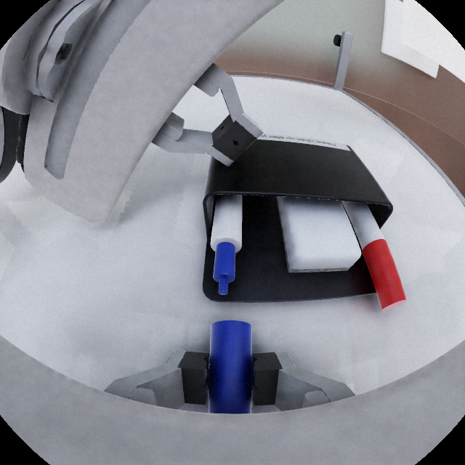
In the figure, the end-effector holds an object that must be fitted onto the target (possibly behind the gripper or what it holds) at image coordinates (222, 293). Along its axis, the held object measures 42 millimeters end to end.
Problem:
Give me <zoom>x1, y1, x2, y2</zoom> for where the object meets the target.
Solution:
<zoom>140, 250, 280, 390</zoom>
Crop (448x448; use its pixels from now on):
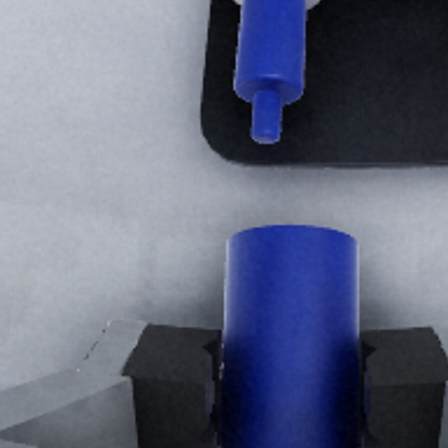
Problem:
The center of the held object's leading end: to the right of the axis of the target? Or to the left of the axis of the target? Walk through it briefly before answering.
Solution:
Leading end at (292, 247), target at (265, 140)
Gap along the axis ≈ 16.1 mm
Pushed straight on, it lands at (295, 145)
Its miss has a component of 29.9 px to the right
Scale that way ≈ 6.57 px/mm
Offset = 29.9 / 6.57 = 4.6 mm
Final answer: Right
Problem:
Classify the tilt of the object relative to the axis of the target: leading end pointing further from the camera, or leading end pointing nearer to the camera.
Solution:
Further
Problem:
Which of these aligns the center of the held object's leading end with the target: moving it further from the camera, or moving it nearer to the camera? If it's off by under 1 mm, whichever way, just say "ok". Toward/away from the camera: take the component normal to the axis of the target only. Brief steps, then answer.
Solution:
Leading end at (292, 247), target at (265, 140)
Gap along the axis ≈ 16.1 mm
Pushed straight on, it lands at (295, 145)
Its miss has a component of 4.3 px further from the camera
Scale that way ≈ 2.25 px/mm
Offset = 4.3 / 2.25 = 1.9 mm
Final answer: Nearer
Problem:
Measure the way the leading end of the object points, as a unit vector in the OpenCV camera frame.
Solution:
[0.01, -0.70, 0.71]
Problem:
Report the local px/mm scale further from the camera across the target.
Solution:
2.3
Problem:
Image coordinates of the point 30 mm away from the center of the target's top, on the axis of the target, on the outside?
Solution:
(256, 337)
